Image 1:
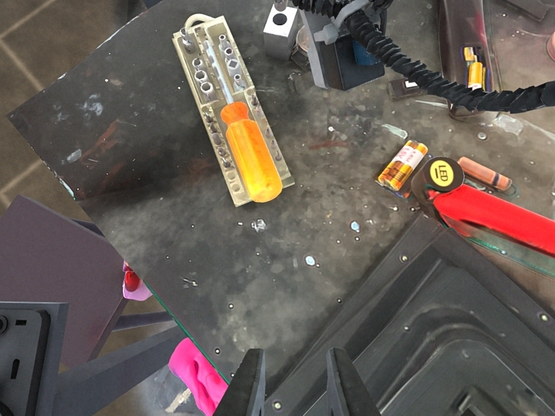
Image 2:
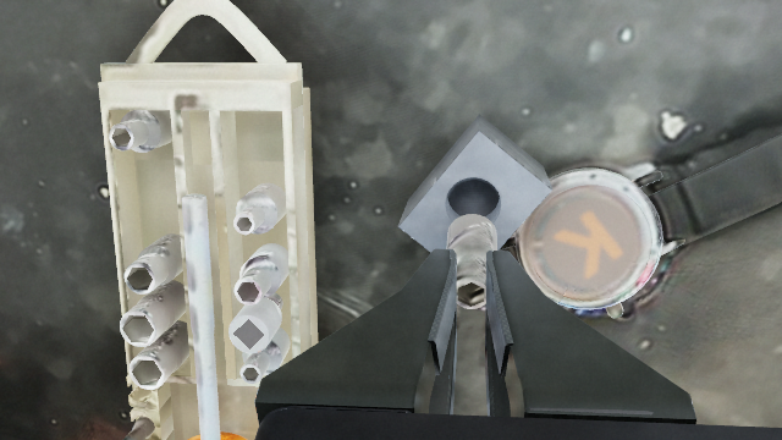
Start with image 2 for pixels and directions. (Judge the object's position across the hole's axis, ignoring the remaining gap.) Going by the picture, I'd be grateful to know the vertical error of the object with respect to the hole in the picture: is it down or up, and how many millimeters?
Down, 3.0 mm
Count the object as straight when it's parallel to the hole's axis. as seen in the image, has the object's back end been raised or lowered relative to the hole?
it's been lowered.
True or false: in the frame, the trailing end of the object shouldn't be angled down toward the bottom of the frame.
True
